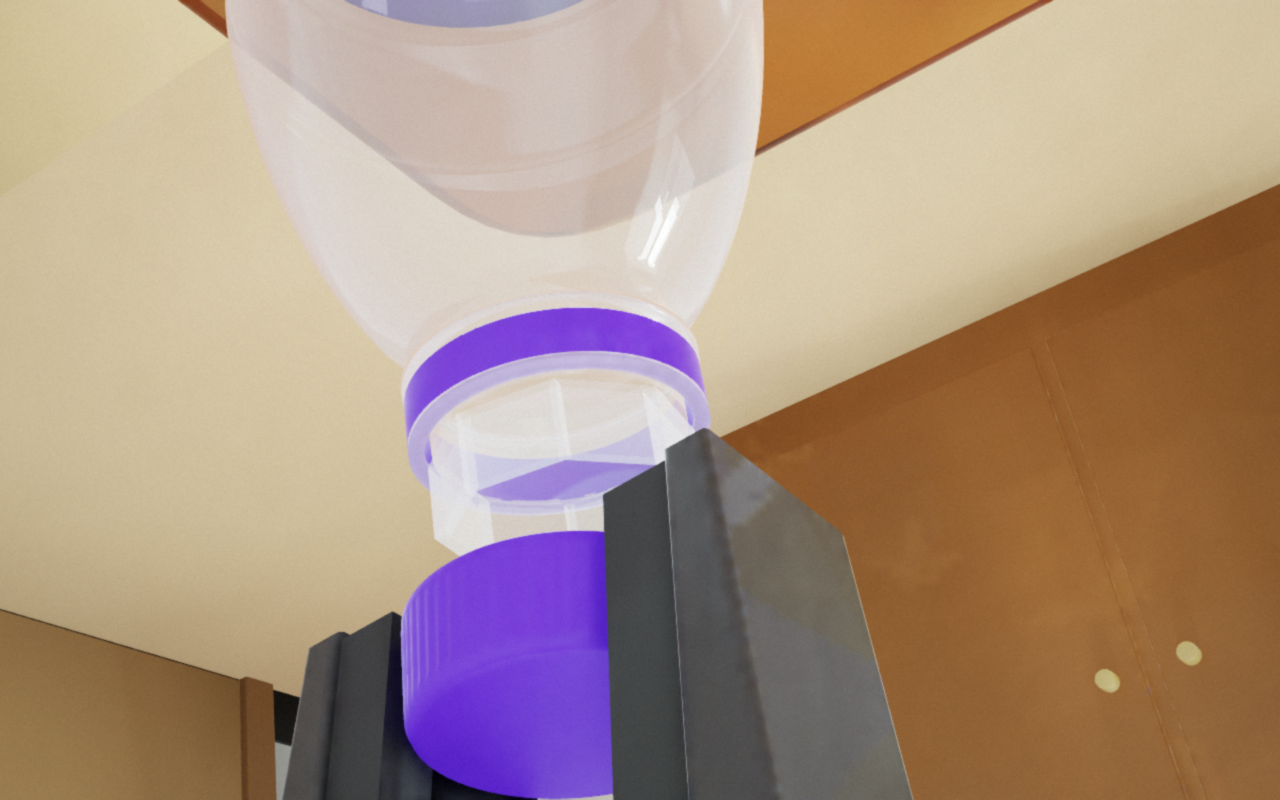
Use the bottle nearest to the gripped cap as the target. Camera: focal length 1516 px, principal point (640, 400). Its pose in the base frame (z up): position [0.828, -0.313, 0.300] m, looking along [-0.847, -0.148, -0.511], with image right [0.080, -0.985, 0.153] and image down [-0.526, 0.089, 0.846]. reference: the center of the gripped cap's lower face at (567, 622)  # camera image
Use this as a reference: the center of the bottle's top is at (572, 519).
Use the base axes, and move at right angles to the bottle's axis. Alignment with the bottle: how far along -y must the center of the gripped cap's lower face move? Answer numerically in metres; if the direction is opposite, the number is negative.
0.0014
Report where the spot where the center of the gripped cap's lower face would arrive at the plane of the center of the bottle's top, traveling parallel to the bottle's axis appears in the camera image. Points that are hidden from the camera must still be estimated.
(556, 543)
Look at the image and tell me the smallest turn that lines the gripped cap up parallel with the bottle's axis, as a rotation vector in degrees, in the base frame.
[5, -8, 0]
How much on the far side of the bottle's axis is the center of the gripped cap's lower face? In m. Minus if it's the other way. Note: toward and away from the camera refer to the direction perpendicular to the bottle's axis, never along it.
0.0049
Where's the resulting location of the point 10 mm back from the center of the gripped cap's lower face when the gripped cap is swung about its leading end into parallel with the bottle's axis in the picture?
(580, 718)
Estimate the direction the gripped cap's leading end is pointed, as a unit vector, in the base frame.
[-0.14, -0.09, -0.99]
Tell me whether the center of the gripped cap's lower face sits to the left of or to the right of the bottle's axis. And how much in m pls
0.0019 m left
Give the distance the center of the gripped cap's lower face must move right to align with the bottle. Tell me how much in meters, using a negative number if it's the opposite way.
0.0019
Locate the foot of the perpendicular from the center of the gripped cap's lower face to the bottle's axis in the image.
(584, 600)
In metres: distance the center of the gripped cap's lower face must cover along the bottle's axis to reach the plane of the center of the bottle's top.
0.0088 m
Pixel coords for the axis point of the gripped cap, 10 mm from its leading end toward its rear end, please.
(572, 713)
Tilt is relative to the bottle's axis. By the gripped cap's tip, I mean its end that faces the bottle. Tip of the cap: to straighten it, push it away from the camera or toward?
Toward
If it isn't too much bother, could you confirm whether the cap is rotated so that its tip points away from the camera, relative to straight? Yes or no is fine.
Yes
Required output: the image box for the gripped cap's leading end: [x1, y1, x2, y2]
[401, 528, 730, 702]
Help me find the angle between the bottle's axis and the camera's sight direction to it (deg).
63
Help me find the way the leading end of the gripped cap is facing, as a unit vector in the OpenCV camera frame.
[-0.07, -0.77, 0.63]
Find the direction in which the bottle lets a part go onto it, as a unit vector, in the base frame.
[0.00, 0.00, -1.00]
